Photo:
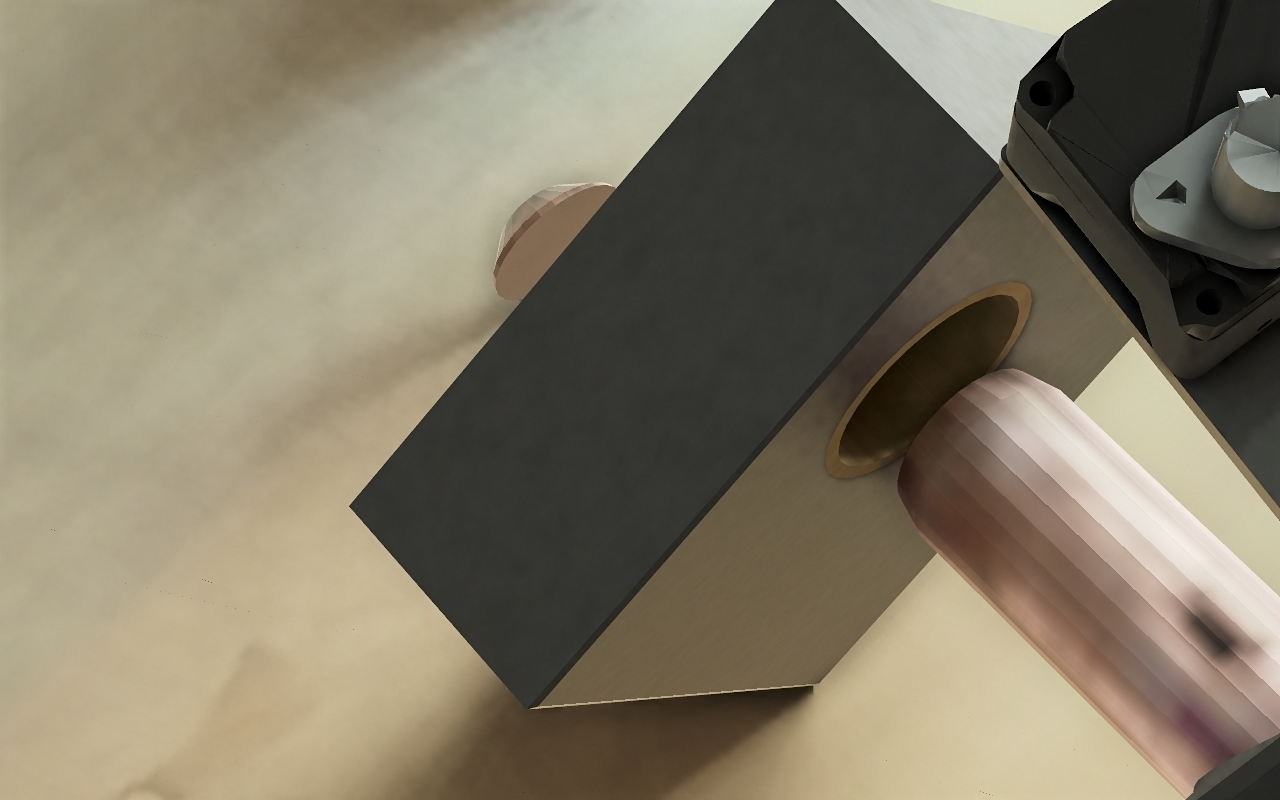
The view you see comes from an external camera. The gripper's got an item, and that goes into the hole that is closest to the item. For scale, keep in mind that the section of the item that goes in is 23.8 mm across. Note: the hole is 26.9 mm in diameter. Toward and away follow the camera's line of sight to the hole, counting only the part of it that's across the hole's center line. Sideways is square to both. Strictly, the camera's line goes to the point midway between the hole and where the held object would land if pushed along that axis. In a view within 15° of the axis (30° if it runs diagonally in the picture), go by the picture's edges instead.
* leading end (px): (963, 437)
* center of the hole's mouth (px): (929, 381)
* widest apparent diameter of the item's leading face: 183 px
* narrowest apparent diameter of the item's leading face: 79 px
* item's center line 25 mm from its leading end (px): (1108, 574)
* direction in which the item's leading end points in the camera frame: [-0.62, -0.62, 0.49]
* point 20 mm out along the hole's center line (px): (1048, 506)
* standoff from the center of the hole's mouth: 2 mm
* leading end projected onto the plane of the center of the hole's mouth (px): (953, 427)

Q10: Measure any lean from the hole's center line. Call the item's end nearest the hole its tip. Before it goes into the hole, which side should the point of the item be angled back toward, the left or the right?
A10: It should be angled back toward the right.

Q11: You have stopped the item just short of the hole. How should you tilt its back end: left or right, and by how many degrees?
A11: Left, 3°

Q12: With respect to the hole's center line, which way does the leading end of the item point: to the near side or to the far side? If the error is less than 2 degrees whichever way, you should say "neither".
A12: far side

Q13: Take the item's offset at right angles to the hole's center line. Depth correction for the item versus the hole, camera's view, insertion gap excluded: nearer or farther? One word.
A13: nearer

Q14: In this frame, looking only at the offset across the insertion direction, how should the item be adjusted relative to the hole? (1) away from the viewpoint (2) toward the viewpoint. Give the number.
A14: 2
